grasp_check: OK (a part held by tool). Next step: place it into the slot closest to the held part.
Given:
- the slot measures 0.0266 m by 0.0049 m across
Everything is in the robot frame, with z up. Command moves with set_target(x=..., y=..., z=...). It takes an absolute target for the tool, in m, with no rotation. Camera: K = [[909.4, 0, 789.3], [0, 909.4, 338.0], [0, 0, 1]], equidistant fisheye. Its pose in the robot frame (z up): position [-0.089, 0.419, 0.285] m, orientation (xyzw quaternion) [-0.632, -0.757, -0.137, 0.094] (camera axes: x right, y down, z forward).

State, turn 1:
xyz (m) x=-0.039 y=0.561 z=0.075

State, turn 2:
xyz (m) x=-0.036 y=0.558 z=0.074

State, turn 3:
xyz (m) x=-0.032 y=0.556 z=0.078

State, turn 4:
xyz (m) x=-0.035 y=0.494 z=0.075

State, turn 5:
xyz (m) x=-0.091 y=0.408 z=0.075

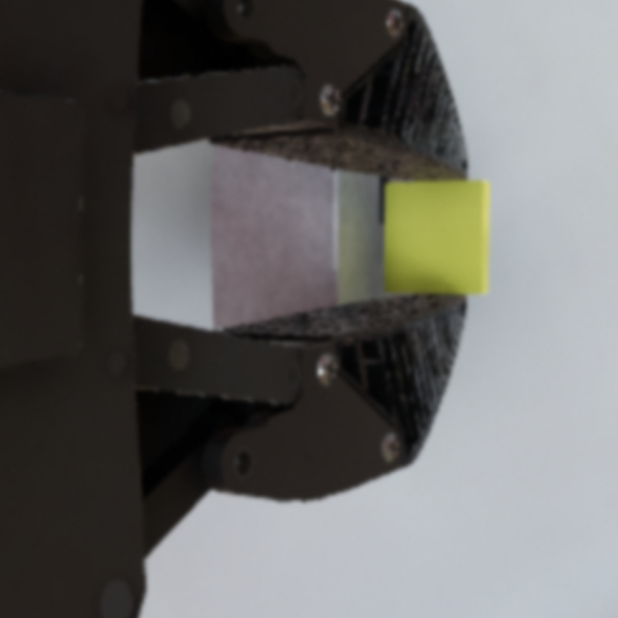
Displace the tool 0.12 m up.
set_target(x=-0.091, y=0.408, z=0.195)
